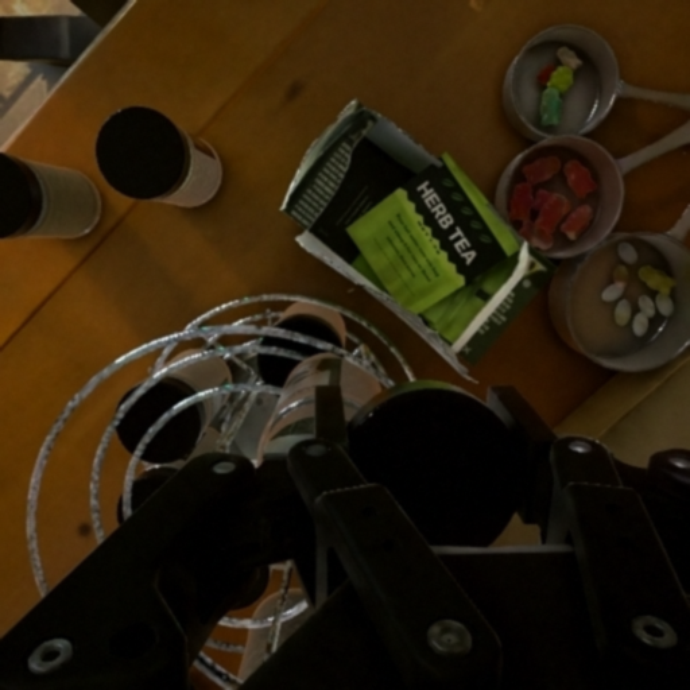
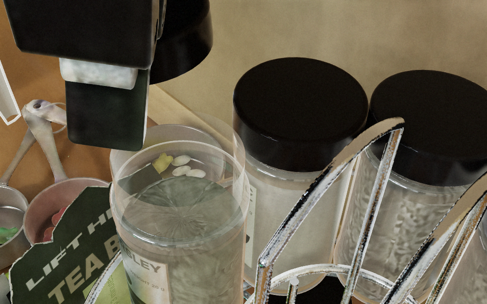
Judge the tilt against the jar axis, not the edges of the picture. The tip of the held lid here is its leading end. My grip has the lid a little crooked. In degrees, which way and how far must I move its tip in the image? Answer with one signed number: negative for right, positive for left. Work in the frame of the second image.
4°
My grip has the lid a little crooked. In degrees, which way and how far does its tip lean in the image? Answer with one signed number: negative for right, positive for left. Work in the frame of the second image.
-4°
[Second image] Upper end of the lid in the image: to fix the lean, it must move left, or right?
right
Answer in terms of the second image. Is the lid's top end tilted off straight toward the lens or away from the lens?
Away from the lens, 4 degrees.
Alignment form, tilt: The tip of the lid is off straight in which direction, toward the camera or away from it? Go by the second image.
The tip is off straight by 4° toward the camera.
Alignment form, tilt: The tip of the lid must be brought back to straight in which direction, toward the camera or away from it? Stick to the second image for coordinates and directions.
The tip must be brought back 4° away from the camera.
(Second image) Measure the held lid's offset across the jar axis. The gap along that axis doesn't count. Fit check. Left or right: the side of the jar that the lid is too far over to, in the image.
Left
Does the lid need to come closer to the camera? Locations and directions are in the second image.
Yes.
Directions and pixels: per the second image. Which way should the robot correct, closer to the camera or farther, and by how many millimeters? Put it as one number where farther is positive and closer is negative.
-29 mm
